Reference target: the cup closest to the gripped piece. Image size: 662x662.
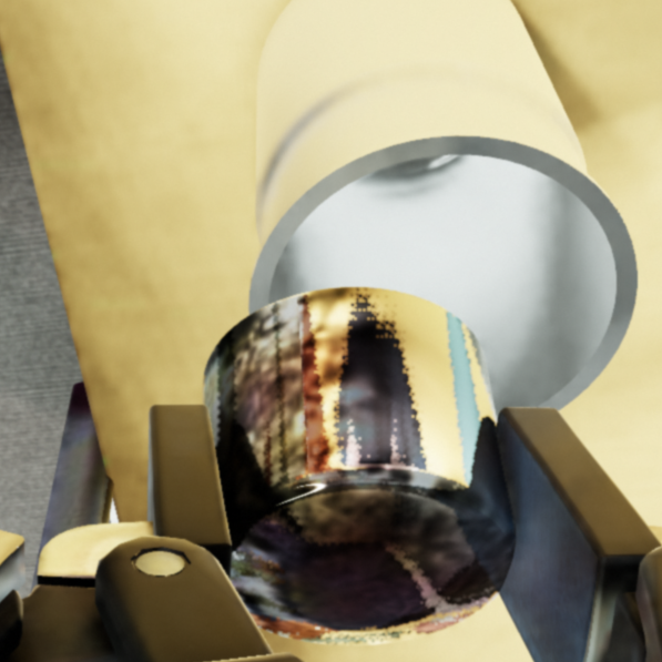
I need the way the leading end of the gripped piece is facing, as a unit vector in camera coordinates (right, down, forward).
[0.05, -0.74, 0.67]

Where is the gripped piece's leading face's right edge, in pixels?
(486, 362)

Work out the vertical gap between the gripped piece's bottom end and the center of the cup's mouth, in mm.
28 mm

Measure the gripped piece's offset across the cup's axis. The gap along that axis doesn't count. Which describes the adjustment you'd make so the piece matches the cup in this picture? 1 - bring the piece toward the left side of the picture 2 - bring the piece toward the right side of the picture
2

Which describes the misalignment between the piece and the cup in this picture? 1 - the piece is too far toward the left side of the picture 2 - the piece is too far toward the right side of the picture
1

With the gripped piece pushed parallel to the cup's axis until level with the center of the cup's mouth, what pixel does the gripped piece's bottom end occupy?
(331, 266)

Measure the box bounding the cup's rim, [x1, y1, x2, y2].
[269, 152, 612, 431]

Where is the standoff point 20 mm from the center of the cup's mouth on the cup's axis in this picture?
(455, 382)

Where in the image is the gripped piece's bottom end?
(342, 380)

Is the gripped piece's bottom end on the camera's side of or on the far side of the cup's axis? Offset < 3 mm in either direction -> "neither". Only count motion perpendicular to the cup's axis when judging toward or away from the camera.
Camera's side

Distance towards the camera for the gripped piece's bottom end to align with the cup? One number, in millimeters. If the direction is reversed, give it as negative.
-10

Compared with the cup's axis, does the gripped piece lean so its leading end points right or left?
Right

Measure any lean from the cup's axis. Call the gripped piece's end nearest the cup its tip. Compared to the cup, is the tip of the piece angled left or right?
Right.

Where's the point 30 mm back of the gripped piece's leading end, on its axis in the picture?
(358, 570)

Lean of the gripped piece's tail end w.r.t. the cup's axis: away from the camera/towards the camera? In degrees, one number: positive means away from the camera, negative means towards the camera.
12

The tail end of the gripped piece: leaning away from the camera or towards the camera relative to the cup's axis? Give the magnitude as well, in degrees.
Away, 12 degrees

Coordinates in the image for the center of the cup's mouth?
(438, 302)

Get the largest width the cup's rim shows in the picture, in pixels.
349 px

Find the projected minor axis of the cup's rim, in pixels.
277 px

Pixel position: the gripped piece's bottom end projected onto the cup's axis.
(462, 419)
